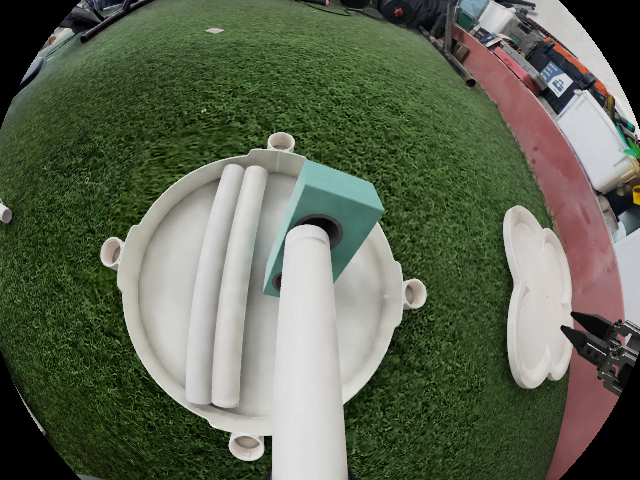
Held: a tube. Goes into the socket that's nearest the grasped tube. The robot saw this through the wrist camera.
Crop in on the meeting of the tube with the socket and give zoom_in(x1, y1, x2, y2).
zoom_in(160, 170, 390, 400)
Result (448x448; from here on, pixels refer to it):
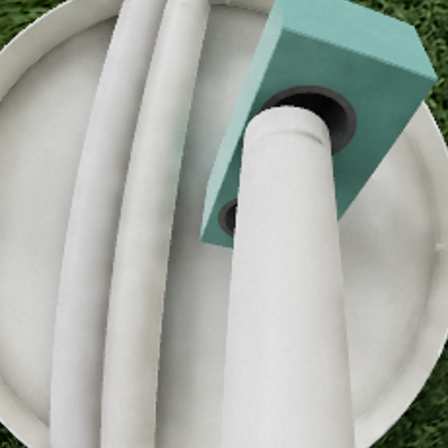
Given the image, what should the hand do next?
Shift the tube 7.1 mm right and 0.5 mm away from the camera. Then push it straight in.
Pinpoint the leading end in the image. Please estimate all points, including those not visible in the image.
(287, 138)
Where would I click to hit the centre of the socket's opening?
(306, 126)
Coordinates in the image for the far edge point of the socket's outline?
(307, 155)
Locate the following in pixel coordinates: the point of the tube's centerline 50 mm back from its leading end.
(286, 262)
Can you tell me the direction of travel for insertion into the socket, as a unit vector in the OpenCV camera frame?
[-0.04, -0.67, 0.74]
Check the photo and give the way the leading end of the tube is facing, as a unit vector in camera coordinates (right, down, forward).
[-0.03, -0.67, 0.74]
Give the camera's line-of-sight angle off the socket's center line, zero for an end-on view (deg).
41 deg
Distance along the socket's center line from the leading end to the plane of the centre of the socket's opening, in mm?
7.0 mm
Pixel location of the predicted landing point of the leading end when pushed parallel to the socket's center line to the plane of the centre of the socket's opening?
(287, 125)
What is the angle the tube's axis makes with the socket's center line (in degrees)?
1 deg
